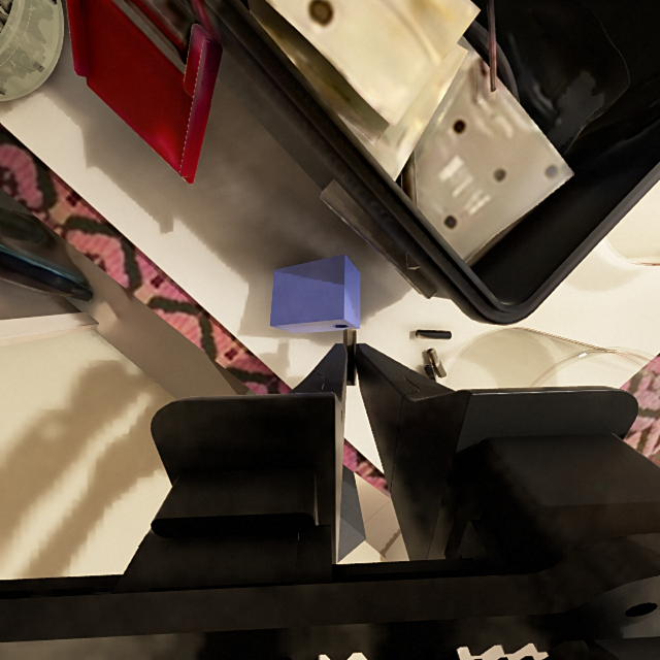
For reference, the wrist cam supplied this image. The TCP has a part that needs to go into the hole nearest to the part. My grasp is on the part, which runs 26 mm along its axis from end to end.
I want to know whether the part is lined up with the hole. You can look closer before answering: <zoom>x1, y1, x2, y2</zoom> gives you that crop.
<zoom>280, 290, 390, 400</zoom>
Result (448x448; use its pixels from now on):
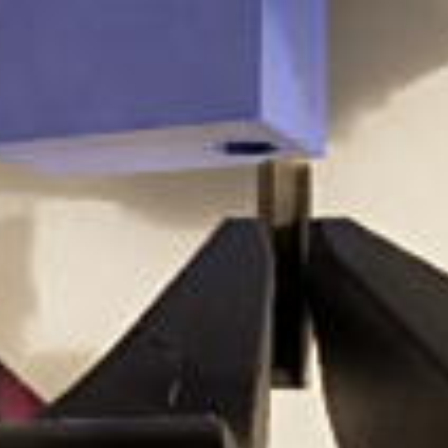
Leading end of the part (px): (284, 162)
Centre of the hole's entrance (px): (245, 148)
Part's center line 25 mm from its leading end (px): (284, 380)
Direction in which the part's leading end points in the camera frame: [0.02, -0.98, 0.18]
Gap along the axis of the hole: 3 mm
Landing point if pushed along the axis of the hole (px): (284, 140)

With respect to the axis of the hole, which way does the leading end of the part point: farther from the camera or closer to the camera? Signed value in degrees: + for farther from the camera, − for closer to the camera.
-2

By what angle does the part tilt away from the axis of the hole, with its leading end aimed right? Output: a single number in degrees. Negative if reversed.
0

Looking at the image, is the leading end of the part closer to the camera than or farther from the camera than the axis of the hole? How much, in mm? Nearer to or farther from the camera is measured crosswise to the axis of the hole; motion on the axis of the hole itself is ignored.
Can't tell exactly from this view: somewhere between 12 mm closer and 2 mm closer. A closer look or another angle would help.

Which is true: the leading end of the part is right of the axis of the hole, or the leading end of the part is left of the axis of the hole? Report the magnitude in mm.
Right, 5 mm

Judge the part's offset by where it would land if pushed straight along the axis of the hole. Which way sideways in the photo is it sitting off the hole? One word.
right
